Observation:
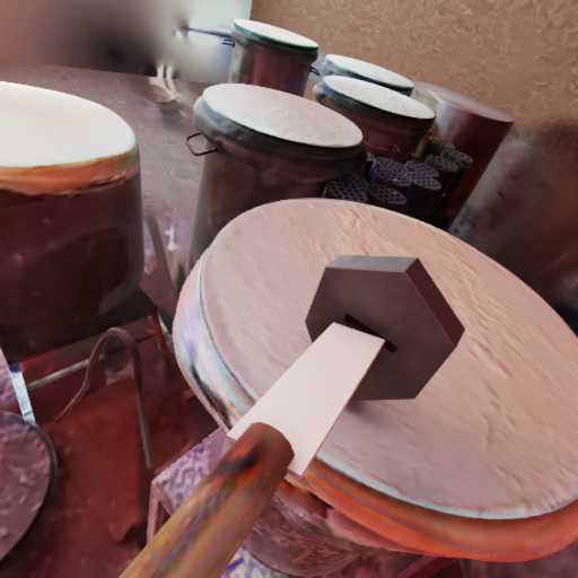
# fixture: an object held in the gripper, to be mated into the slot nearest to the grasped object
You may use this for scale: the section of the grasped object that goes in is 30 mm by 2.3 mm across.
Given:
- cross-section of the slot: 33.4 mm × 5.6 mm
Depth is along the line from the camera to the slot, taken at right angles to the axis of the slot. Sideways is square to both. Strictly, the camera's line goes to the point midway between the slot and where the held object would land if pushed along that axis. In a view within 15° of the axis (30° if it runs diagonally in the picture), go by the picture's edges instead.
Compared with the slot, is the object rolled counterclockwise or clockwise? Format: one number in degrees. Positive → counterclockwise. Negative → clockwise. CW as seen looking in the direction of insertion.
15

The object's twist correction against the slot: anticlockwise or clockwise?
The twist correction is clockwise.

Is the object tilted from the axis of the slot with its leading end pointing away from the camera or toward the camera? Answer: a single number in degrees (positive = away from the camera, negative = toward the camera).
7

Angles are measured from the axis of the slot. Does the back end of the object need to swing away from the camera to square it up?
Yes

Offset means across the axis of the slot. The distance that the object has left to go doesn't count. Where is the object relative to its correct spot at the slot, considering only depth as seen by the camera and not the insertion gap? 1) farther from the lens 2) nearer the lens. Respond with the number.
2

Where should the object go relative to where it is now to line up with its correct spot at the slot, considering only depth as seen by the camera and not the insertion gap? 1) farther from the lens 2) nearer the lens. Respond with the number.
1

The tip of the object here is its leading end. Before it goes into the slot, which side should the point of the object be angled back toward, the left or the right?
It should be angled back toward the right.

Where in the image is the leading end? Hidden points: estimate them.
(358, 332)

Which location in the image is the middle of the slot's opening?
(369, 333)

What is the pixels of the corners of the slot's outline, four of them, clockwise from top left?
(346, 313), (398, 347), (394, 354), (343, 320)

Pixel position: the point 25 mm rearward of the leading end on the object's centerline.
(340, 355)

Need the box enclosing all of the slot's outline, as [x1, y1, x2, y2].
[343, 313, 398, 354]

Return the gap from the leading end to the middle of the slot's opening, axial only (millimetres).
7.7

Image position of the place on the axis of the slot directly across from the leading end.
(363, 340)

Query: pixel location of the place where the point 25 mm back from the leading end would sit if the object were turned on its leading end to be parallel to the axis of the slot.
(335, 357)

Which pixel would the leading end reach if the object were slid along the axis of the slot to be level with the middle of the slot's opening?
(364, 325)
